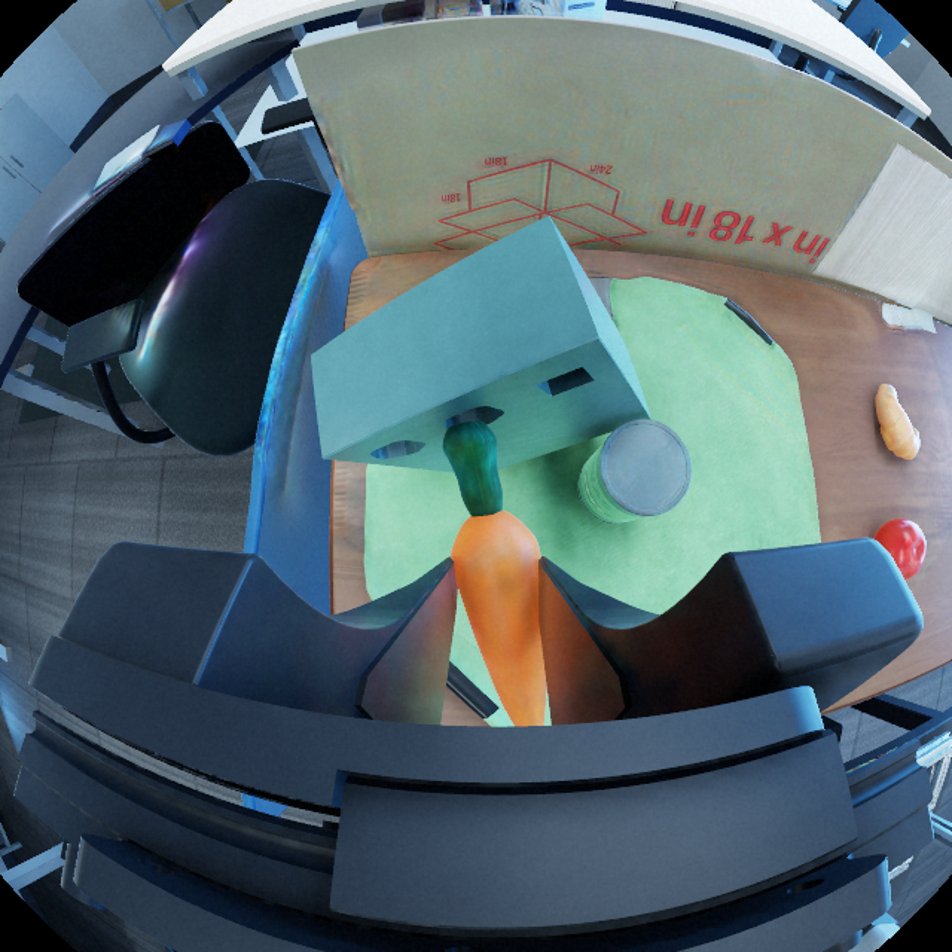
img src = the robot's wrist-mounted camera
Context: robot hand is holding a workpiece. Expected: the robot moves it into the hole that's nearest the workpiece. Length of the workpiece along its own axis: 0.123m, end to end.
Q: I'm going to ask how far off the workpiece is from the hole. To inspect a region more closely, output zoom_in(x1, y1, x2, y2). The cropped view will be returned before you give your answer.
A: zoom_in(300, 350, 590, 640)
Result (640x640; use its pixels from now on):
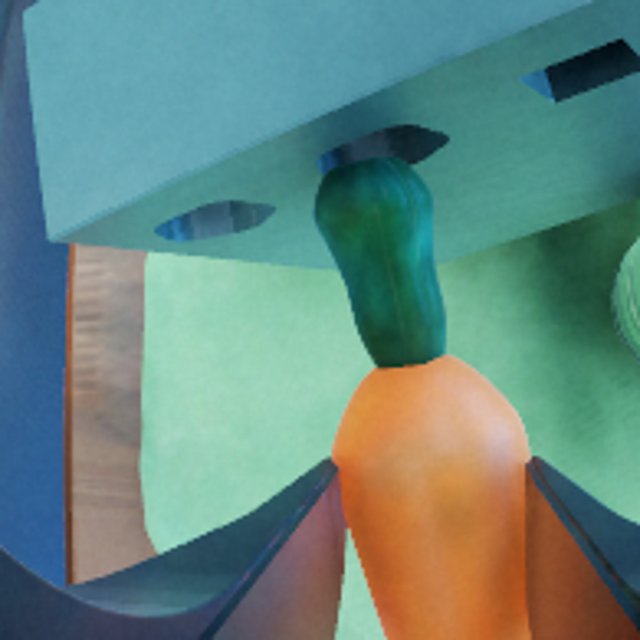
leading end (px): (360, 161)
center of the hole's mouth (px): (382, 152)
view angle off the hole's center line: 72°
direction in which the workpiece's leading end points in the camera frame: [-0.23, -0.97, -0.04]
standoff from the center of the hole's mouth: 1.7 mm
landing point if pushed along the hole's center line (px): (358, 150)
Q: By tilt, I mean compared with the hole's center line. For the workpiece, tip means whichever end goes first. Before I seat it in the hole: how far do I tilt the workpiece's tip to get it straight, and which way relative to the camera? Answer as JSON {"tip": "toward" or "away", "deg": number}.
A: {"tip": "away", "deg": 12}
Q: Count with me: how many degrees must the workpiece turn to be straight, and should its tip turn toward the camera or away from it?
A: 12 degrees, away from the camera.
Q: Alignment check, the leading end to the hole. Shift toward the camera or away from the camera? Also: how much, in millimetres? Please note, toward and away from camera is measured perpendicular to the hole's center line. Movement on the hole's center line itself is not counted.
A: away, 3.6 mm
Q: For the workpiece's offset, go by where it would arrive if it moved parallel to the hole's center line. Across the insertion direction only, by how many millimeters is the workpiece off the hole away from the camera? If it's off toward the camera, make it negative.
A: -3.6 mm
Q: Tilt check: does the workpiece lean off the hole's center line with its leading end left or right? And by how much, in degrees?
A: 0°
